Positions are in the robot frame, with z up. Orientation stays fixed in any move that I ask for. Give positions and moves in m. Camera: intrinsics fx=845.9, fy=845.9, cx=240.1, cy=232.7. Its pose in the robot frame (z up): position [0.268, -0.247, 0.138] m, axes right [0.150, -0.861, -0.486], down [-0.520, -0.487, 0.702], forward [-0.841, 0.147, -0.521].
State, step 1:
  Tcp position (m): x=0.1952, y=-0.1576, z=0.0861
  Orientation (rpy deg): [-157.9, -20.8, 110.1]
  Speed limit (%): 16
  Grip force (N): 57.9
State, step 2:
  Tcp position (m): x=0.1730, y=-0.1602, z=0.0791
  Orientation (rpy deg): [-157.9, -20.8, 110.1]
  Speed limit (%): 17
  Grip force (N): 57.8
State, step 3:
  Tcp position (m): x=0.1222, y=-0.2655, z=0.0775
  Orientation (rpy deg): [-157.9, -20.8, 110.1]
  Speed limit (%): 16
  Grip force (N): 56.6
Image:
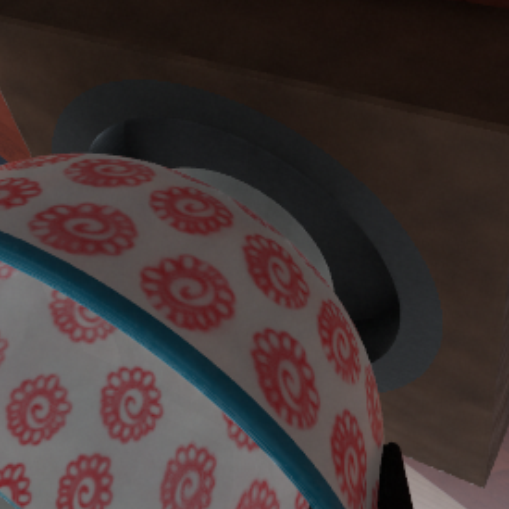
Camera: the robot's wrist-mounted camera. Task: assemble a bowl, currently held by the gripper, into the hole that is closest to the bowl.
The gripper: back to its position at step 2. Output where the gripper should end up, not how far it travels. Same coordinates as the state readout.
x=0.1730, y=-0.1602, z=0.0791

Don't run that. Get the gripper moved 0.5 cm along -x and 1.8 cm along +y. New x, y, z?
x=0.1172, y=-0.2475, z=0.0775

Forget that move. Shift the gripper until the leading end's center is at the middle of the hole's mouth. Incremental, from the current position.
x=-0.0090, y=0.0014, z=-0.0042

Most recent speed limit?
16%
